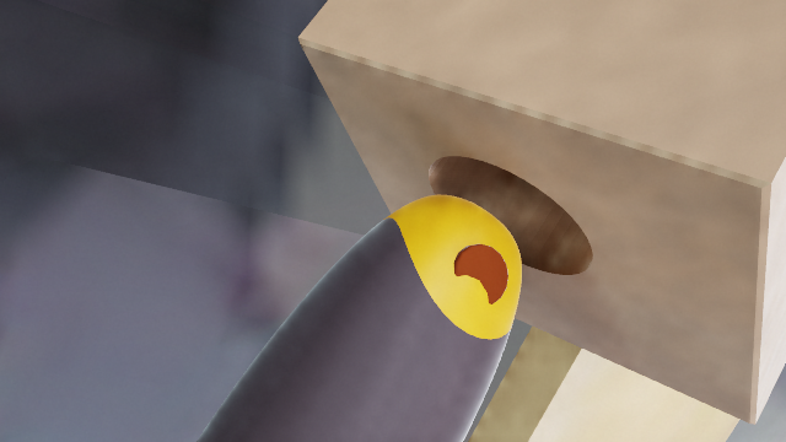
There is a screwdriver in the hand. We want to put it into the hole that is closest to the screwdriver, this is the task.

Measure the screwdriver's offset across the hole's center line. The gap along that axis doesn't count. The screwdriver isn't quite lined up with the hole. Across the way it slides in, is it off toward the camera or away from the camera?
toward
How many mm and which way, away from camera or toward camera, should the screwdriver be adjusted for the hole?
5 mm away from the camera.
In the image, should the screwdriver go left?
No
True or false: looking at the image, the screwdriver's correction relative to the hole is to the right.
True
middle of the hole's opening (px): (507, 218)
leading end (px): (479, 219)
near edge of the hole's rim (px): (531, 184)
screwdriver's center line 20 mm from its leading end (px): (406, 329)
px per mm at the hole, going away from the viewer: 2.6
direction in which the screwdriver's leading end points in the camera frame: [0.54, -0.78, 0.32]
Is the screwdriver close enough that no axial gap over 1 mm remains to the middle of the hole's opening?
no
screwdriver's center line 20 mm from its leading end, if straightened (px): (406, 329)
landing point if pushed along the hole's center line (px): (495, 193)
